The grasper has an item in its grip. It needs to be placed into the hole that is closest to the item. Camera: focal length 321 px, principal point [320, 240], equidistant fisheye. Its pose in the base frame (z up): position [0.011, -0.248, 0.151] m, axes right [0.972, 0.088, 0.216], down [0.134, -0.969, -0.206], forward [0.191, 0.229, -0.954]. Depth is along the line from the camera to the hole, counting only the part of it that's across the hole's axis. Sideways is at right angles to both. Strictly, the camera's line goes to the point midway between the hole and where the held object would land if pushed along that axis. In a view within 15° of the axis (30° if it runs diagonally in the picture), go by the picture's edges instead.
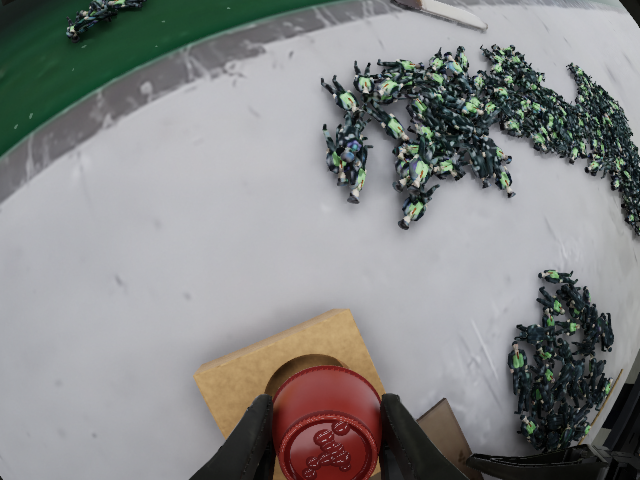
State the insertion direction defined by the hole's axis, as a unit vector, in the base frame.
[0.00, 0.00, -1.00]
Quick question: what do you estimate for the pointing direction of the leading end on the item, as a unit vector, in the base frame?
[0.22, 0.01, -0.97]
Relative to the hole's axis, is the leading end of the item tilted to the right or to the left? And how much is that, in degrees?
Right, 11 degrees
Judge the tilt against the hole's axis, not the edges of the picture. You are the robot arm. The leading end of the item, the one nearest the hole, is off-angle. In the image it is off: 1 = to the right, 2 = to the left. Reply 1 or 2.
1
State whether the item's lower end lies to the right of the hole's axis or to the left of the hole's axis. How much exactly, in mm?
0 mm
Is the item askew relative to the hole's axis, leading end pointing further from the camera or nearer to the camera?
Further
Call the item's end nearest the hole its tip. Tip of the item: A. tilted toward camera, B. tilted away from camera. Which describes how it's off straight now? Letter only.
B
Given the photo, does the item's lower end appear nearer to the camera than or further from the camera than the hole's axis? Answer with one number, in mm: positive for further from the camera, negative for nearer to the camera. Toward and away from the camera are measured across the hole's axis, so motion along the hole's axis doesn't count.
0
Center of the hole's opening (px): [313, 402]
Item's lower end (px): [326, 418]
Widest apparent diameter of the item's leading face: 113 px
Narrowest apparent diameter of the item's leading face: 101 px
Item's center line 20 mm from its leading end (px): [327, 441]
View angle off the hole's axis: 20 degrees
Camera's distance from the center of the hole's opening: 13.3 cm
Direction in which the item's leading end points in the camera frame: [0.01, 0.22, 0.98]
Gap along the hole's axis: 20 mm
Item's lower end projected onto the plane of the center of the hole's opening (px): [314, 402]
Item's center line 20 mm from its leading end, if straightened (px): [343, 440]
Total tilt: 13 degrees
